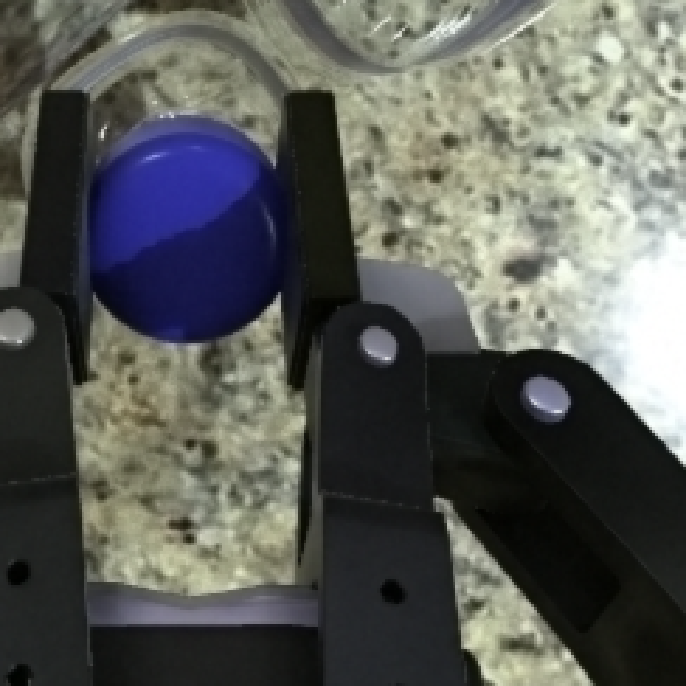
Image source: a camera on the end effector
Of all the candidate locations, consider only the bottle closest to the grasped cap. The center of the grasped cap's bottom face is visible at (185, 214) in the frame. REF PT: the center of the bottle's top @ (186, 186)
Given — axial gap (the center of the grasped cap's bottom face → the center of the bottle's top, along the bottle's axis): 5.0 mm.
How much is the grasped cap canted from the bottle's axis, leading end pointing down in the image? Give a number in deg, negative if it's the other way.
-7.9
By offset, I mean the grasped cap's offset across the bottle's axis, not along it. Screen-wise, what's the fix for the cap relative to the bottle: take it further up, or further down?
Take it further up on the screen.
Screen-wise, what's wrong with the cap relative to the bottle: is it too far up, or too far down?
It's too far down on the screen.
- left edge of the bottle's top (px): (106, 186)
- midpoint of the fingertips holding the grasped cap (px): (185, 144)
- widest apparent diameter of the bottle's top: 159 px
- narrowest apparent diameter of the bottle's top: 155 px
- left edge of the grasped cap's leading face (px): (85, 214)
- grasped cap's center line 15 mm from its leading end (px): (186, 238)
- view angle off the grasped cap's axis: 12.9°
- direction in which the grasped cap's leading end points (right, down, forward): [0.02, -0.18, 0.98]
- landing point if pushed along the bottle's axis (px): (184, 211)
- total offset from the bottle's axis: 4 mm
